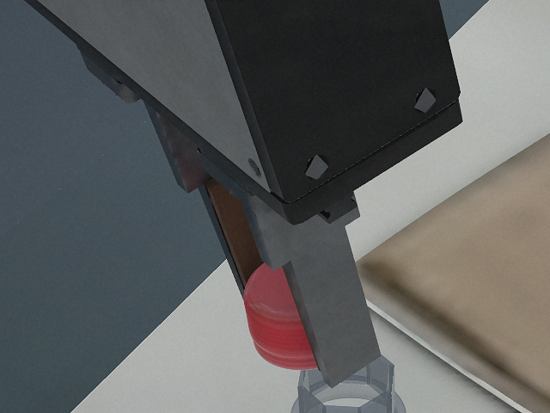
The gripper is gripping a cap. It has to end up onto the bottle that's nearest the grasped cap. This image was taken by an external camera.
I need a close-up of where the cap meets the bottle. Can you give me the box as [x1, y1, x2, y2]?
[170, 133, 450, 413]
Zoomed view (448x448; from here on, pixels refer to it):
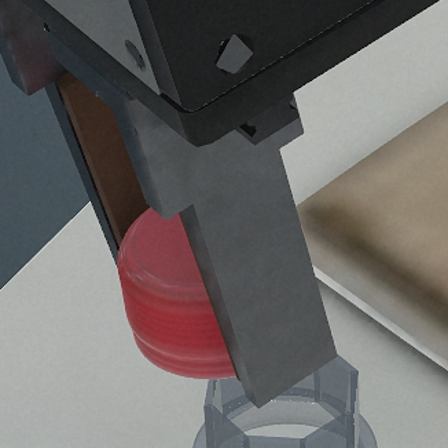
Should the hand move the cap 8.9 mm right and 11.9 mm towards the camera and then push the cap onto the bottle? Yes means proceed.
No. Swing the cap's top 7° right, pivoting on its bottom. Then make that move, and guide it straight on.
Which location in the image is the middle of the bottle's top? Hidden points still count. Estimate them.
(281,389)
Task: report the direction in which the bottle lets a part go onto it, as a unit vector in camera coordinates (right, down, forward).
[0.06, 0.78, 0.62]
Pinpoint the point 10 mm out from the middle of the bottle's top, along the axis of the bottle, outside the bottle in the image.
(279,345)
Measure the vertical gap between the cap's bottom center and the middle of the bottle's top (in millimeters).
6.1 mm
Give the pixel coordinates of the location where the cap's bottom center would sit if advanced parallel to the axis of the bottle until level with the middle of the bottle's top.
(226,342)
